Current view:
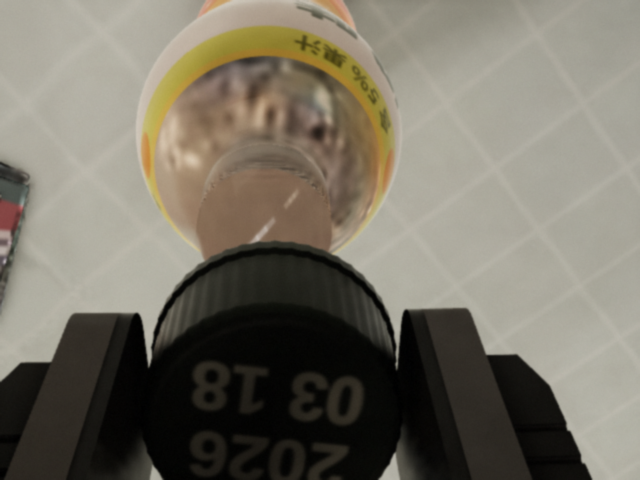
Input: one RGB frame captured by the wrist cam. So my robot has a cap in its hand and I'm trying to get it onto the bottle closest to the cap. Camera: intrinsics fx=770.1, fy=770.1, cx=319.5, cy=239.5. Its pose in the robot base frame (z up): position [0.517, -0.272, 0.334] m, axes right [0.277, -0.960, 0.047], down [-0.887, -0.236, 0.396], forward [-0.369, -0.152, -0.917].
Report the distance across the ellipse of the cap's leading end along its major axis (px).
240 px
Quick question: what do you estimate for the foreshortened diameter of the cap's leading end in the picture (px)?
211 px
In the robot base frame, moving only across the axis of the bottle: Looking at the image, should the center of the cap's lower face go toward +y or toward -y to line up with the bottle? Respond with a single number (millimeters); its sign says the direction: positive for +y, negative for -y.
1.4
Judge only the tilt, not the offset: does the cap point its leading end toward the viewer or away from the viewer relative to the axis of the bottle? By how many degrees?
away, 2 deg
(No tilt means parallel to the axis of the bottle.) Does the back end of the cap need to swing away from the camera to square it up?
Yes
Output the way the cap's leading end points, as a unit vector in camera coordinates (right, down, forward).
[-0.04, -0.36, 0.93]
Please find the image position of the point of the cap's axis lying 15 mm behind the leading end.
(273, 418)
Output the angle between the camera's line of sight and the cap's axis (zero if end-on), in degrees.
29 deg
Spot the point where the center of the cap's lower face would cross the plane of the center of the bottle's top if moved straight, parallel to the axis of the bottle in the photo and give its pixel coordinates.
(276, 218)
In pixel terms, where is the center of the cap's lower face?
(275, 351)
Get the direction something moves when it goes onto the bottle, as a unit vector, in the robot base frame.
[0.00, 0.00, -1.00]
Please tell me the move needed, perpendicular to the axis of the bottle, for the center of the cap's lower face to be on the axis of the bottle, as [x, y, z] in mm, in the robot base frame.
[-3.4, 1.4, 0.0]
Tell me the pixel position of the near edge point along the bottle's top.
(266, 167)
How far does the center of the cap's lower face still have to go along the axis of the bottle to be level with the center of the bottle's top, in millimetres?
45.8 mm
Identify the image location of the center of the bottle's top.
(264, 233)
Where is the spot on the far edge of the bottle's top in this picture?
(262, 294)
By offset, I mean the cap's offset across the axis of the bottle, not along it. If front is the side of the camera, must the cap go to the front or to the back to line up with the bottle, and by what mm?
To the back, 3.0 mm.
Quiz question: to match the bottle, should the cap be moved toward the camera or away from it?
Away from it
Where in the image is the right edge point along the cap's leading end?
(394, 354)
